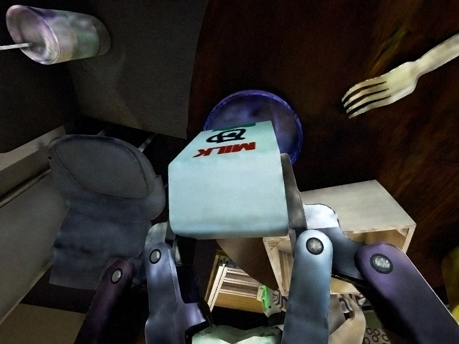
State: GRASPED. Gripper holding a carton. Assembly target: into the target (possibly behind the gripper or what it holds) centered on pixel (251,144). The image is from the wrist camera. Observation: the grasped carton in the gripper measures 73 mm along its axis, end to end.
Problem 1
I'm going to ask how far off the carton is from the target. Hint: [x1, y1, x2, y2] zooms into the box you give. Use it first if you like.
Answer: [140, 40, 410, 310]
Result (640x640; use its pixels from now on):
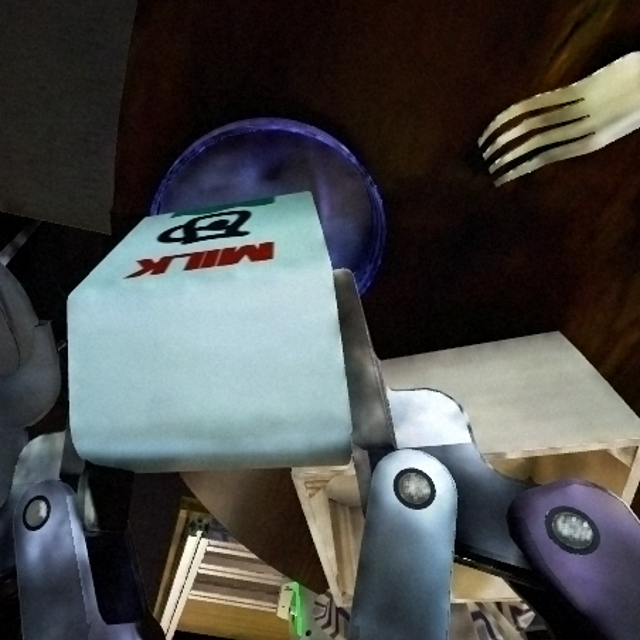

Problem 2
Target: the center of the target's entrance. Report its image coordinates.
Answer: [263, 248]

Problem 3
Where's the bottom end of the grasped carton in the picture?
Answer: [240, 279]

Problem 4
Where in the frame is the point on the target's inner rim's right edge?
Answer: [381, 248]

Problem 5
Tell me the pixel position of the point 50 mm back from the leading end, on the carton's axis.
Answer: [224, 371]

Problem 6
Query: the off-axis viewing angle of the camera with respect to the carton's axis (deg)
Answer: 25 deg

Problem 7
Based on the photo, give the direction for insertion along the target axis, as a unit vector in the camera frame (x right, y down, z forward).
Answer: [0.08, -0.58, 0.81]

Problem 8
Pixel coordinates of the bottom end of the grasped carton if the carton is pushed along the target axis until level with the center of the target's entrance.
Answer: [243, 227]

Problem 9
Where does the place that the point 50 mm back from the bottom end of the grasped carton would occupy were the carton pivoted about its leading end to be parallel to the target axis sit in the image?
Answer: [233, 392]

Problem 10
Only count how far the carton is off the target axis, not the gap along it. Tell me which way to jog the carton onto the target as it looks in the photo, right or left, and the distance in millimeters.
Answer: Right, 8 millimeters

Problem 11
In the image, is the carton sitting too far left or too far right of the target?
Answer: Left

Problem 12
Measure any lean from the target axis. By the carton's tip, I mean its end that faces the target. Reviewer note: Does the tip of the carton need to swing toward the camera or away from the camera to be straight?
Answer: The tip needs to swing 7° toward the camera.

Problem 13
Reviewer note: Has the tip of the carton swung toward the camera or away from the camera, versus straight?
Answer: The tip has swung 7° away from the camera.

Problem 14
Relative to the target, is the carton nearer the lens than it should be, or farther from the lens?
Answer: Nearer

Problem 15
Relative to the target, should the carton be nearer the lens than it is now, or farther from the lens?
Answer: Farther

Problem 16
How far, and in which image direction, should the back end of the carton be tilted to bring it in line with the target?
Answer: 2° to the right
